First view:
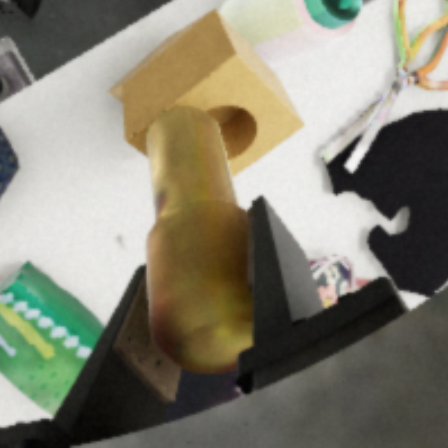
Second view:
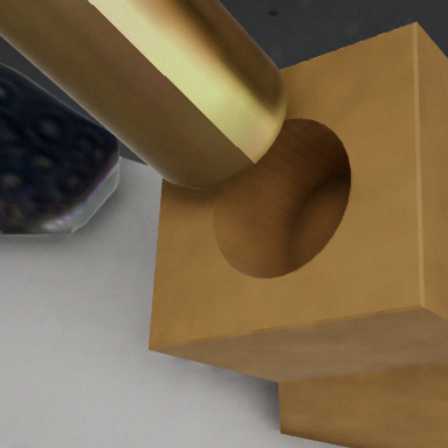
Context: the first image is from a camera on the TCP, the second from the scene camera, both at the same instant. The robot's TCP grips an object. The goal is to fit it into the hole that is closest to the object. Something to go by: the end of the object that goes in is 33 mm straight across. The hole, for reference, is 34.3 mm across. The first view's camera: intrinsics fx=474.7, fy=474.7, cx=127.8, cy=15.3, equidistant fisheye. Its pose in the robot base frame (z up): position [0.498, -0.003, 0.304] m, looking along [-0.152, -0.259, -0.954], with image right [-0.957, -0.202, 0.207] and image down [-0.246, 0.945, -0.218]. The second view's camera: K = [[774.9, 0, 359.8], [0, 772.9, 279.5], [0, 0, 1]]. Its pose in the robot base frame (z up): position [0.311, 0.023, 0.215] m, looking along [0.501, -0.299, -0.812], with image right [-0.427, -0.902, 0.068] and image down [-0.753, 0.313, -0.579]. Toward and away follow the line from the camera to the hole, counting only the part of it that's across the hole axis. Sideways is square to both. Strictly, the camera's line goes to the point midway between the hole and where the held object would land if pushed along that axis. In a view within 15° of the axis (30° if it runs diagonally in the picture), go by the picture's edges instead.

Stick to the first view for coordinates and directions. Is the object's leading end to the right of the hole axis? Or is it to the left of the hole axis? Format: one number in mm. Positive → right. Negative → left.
-17.4

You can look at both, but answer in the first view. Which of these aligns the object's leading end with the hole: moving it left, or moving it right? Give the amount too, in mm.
Right, 17.4 mm

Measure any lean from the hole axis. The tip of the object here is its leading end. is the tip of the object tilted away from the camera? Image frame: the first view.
yes

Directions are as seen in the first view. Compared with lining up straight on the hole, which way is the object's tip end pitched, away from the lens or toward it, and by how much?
Away from the lens, 11°

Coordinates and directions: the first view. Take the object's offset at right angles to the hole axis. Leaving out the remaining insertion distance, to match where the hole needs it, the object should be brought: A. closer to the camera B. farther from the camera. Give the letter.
B

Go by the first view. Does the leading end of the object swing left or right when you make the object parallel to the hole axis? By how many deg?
0°
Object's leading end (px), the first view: [183, 137]
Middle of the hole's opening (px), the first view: [221, 135]
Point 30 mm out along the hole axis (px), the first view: [235, 179]
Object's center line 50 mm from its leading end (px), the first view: [194, 204]
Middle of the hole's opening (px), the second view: [278, 196]
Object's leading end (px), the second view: [223, 125]
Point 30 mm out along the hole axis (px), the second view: [174, 136]
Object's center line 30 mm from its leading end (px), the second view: [127, 28]
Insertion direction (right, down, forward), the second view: [0.51, 0.26, 0.82]
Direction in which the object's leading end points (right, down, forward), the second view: [0.43, 0.42, 0.80]
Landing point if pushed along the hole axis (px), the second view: [240, 136]
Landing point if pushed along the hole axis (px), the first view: [181, 129]
